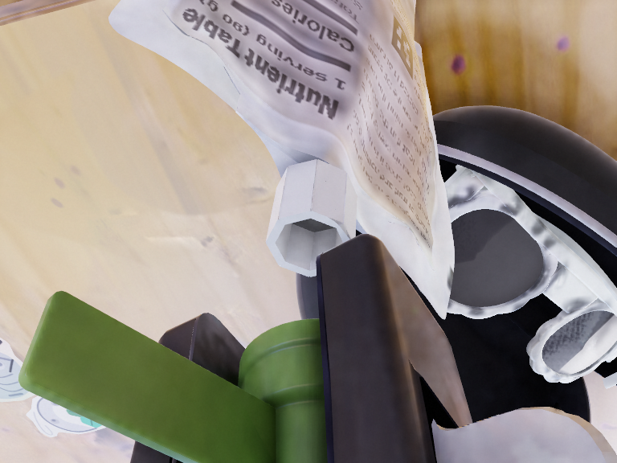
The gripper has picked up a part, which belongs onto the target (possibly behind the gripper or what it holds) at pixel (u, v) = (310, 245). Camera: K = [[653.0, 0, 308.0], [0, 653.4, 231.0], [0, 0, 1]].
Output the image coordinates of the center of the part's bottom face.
(316, 365)

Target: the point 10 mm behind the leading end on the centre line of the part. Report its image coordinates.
(316, 441)

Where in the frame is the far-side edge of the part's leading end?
(311, 407)

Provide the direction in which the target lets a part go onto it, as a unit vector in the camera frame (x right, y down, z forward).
[0.08, -0.65, 0.75]

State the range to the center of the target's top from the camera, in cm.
9.2 cm

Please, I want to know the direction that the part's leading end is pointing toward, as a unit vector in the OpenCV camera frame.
[0.00, -0.67, 0.74]

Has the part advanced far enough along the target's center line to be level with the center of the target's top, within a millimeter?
No

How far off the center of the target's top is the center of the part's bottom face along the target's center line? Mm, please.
19.6 mm

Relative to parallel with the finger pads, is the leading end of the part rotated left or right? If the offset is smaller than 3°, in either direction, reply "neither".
Right

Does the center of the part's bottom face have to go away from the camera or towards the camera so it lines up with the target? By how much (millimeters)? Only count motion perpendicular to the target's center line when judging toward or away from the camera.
Towards, 1.2 mm

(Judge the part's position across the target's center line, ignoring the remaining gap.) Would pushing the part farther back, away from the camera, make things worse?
Yes
